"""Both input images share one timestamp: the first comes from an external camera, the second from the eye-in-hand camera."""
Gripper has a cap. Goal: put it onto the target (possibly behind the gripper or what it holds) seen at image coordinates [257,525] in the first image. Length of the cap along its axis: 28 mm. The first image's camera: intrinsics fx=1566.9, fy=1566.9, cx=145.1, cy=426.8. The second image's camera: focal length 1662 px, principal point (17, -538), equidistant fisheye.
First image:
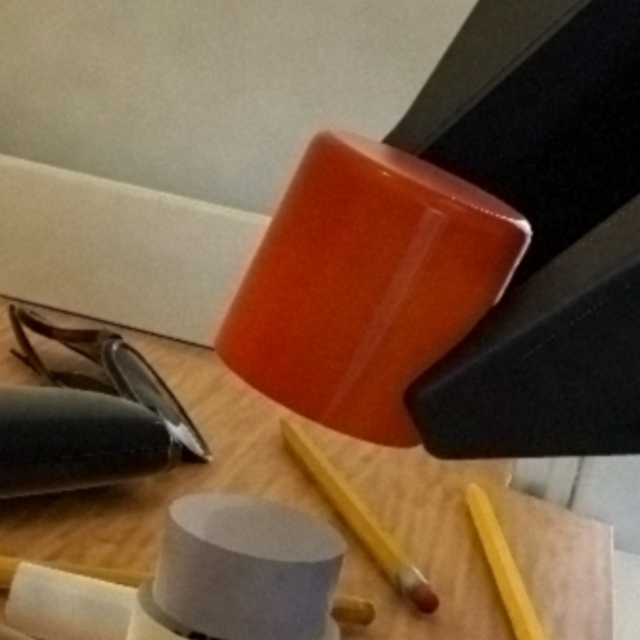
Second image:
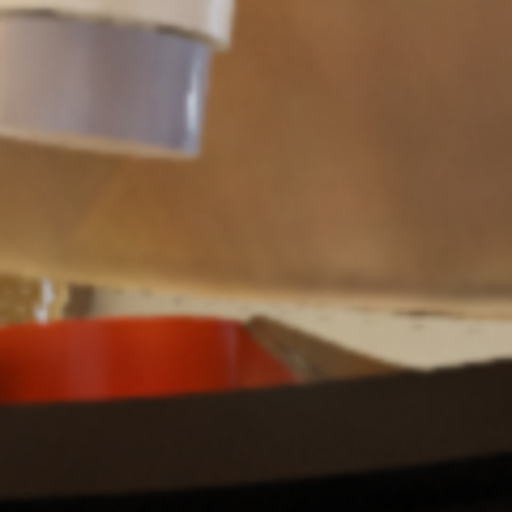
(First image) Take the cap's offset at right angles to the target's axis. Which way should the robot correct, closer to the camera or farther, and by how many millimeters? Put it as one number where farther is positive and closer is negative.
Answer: +2.8 mm
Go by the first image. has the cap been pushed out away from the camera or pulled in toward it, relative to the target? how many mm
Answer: pulled in toward the camera, 2.8 mm
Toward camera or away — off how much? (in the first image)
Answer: 2.8 mm toward the camera.
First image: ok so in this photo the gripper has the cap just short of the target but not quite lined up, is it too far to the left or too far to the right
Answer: too far to the right
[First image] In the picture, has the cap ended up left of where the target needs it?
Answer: No
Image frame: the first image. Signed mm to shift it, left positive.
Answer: 3.5 mm
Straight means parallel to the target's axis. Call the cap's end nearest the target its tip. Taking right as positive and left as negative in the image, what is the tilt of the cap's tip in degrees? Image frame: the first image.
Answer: -13°
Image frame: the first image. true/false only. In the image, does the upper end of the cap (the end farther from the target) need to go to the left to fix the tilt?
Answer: true
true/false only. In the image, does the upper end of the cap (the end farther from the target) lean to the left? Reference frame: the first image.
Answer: false
